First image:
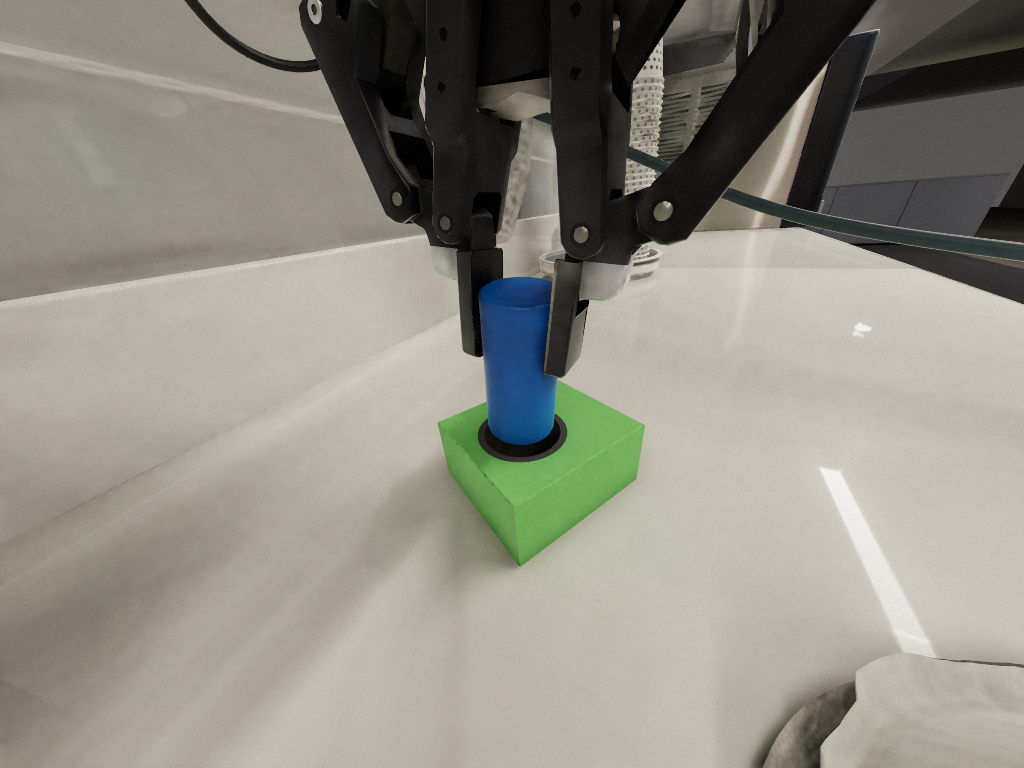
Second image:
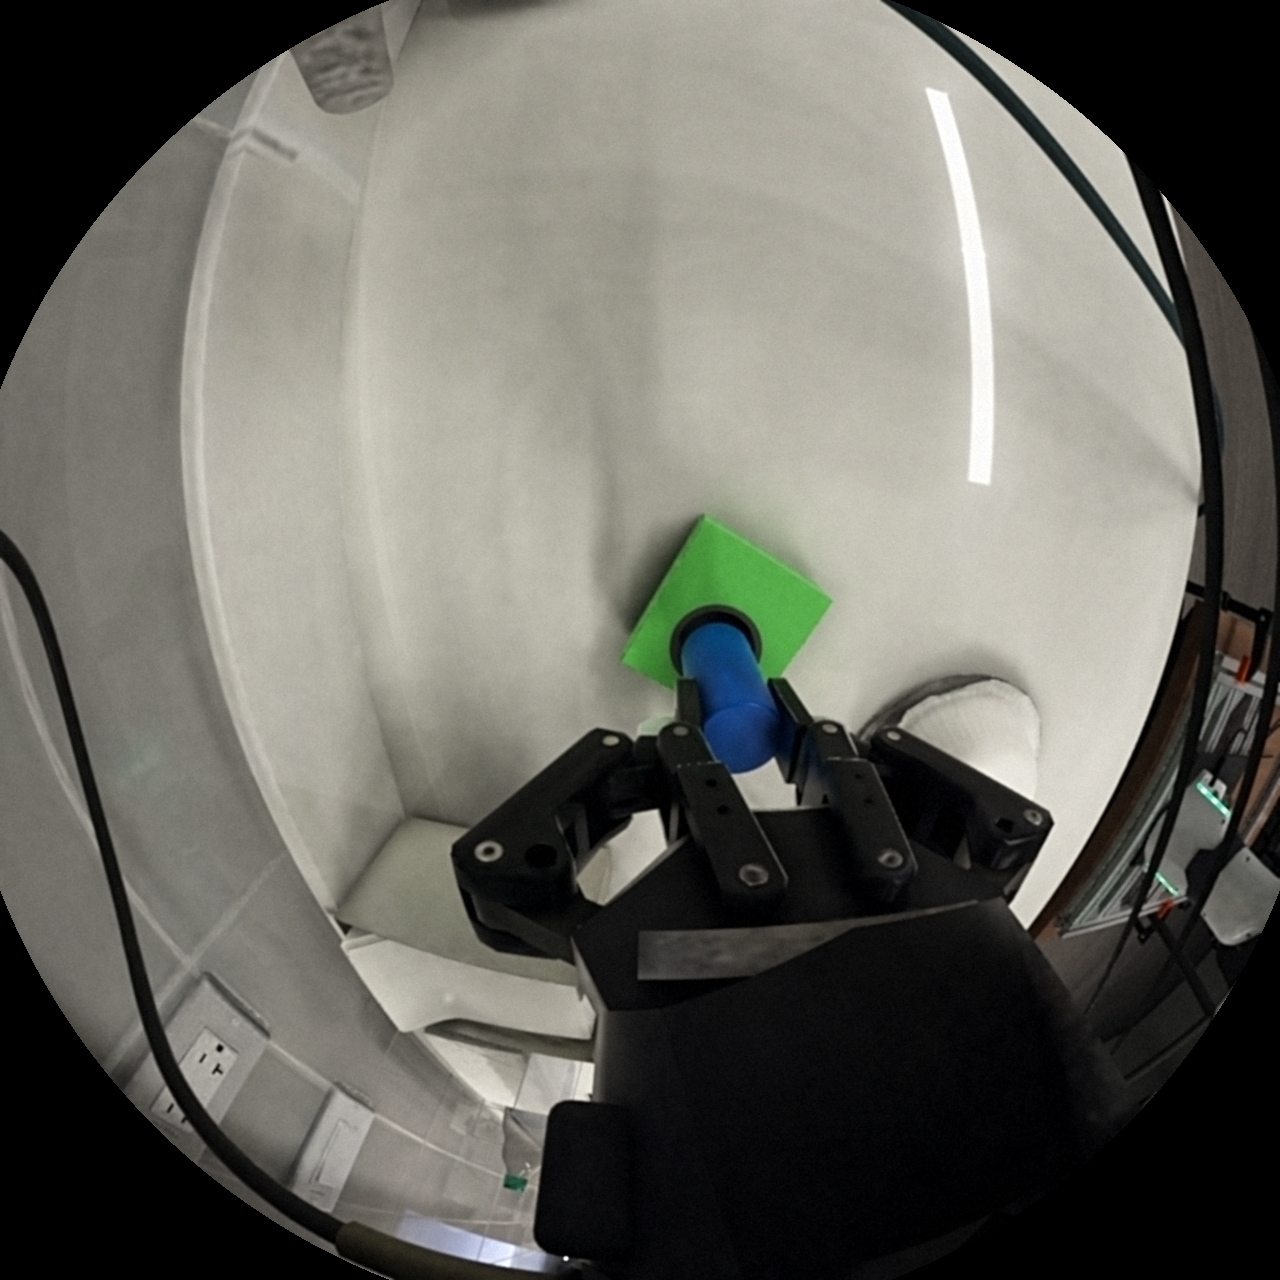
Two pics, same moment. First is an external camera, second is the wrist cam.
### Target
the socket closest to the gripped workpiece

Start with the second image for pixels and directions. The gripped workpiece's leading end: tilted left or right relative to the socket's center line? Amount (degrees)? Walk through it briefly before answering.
Leading end at (715,653)
50 mm back along its center line: (734,721)
If it were straight, that would be at (719,710)
The difference has a component of 14.8 px right
At about 2.96 px/mm, that's 14.8 / 2.96 = 5.0 mm
Its rear end leans asin(5.0 / 50) = 6° that way, so its leading end points left
Answer: 6° left
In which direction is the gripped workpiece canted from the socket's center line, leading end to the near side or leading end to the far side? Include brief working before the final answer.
Leading end at (715,653)
50 mm back along its center line: (734,721)
If it were straight, that would be at (719,710)
The difference has a component of 13.3 px to the far side
At about 2.57 px/mm, that's 13.3 / 2.57 = 5.2 mm
Its rear end leans asin(5.2 / 50) = 6° that way, so its leading end points to the near side
Answer: near side
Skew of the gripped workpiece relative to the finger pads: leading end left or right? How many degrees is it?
1° left
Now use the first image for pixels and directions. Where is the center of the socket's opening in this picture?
(522,430)
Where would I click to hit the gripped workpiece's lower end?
(520,421)
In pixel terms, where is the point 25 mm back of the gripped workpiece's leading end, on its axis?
(521,376)
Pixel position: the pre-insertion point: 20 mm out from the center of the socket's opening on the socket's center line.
(519,393)
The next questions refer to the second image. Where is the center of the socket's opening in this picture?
(715,649)
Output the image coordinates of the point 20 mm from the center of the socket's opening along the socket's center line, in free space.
(717,667)
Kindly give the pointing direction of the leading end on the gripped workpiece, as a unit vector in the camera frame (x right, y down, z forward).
[0.01, -0.43, 0.90]
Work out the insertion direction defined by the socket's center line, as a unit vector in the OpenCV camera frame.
[0.12, -0.35, 0.93]
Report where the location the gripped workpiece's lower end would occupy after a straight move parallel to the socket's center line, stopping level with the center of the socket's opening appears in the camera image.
(715,649)
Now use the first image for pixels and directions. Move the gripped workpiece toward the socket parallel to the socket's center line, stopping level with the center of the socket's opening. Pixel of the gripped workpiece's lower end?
(521,430)
